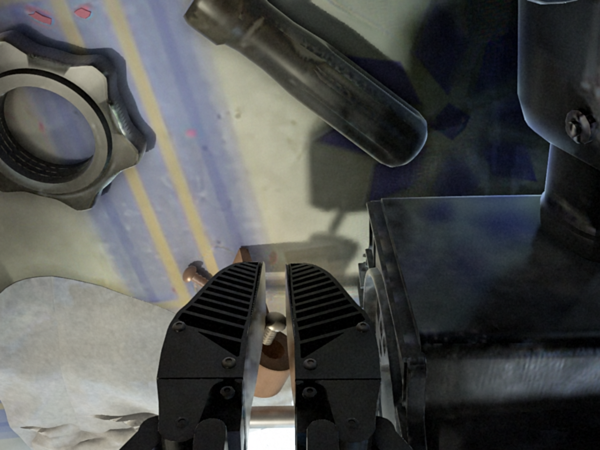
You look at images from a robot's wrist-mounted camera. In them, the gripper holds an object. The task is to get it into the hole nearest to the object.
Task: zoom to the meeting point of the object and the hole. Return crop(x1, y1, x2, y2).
crop(200, 290, 300, 390)
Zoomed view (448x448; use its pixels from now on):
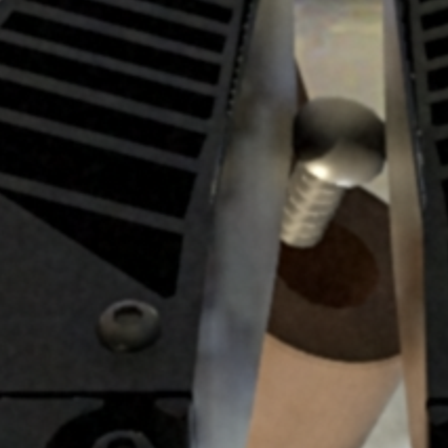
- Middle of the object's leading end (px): (289, 238)
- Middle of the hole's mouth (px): (324, 262)
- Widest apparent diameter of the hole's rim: 117 px
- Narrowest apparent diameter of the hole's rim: 82 px
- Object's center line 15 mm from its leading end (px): (348, 124)
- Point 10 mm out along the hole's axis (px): (367, 182)
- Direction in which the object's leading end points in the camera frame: [-0.35, 0.72, 0.60]
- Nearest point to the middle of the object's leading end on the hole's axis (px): (333, 245)

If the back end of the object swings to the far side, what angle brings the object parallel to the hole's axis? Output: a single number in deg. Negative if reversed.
5

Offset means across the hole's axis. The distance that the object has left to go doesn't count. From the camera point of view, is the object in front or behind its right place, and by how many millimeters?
In front, 1.8 mm

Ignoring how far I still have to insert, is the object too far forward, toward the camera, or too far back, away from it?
It's too far forward.

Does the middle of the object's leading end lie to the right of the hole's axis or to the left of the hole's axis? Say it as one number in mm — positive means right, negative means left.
-3.5

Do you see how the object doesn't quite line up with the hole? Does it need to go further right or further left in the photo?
It needs to go further right.
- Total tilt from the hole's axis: 5°
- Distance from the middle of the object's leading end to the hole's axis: 3.9 mm
